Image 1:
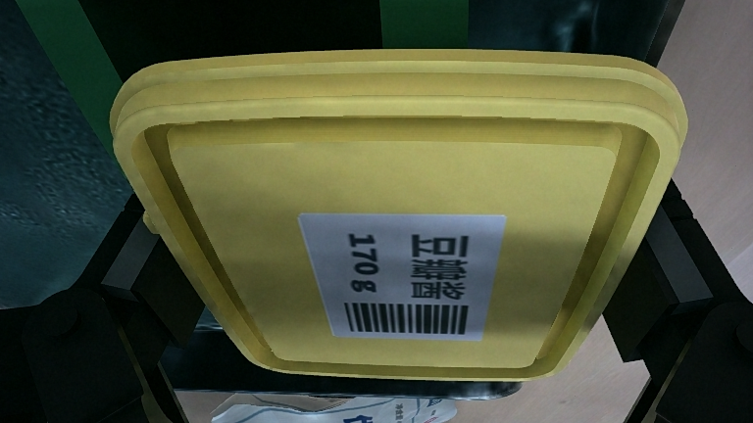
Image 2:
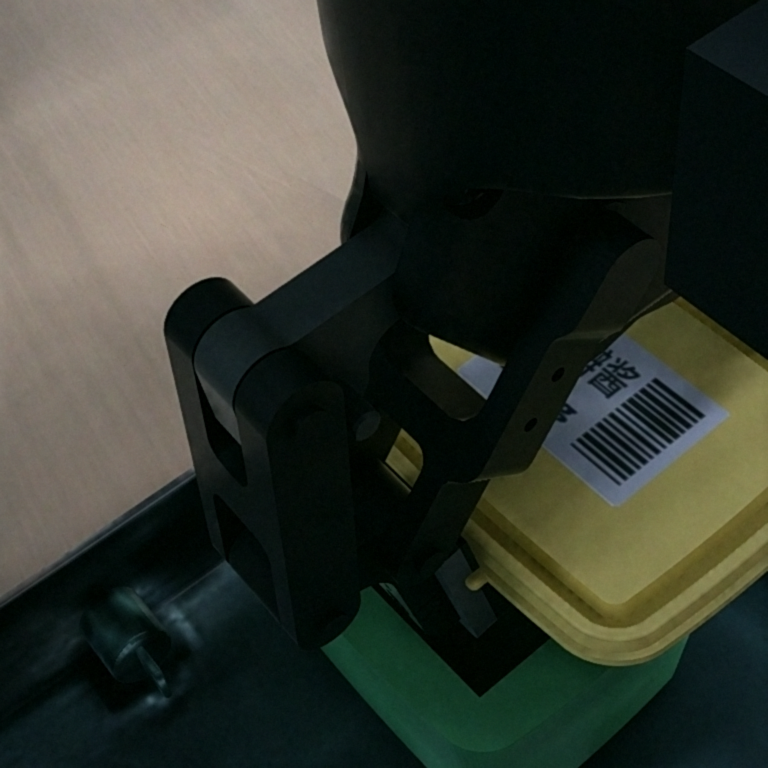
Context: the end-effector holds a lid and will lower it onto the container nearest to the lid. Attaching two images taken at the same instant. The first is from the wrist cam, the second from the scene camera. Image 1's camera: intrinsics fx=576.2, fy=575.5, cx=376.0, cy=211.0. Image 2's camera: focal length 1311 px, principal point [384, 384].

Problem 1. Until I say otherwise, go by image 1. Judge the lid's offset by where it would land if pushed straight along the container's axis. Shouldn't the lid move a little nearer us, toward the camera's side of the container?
Yes
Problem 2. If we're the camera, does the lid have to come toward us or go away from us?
toward us
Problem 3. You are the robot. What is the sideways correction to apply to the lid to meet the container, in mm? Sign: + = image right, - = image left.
-23 mm
